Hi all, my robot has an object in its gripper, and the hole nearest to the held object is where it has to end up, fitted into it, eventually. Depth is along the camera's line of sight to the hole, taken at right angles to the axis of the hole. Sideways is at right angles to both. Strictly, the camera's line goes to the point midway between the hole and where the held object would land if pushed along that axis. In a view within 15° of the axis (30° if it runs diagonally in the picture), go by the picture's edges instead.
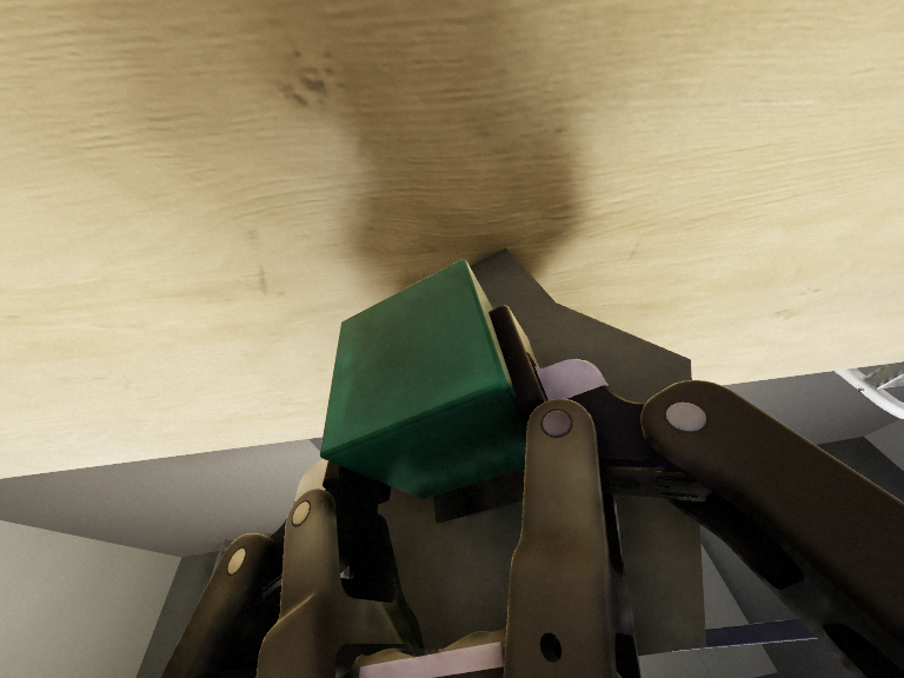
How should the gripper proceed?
Move the object 4 mm toward the camera. Then guide it straight in.
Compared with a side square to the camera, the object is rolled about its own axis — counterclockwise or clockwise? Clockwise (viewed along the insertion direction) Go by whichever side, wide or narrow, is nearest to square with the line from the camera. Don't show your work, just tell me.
clockwise
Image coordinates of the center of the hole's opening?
[488, 430]
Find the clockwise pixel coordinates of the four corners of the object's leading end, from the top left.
[414, 386], [513, 344], [557, 458], [422, 502]
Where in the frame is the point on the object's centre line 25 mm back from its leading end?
[442, 386]
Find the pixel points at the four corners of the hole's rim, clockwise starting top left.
[424, 396], [531, 352], [585, 482], [435, 525]
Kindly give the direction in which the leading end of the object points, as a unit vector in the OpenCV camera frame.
[0.45, 0.57, 0.69]
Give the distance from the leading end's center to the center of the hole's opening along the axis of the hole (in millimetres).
9
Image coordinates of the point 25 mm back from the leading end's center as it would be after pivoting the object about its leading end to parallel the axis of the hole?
[443, 386]
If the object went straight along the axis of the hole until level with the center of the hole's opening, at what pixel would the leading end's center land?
[481, 424]
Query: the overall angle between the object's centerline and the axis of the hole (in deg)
1
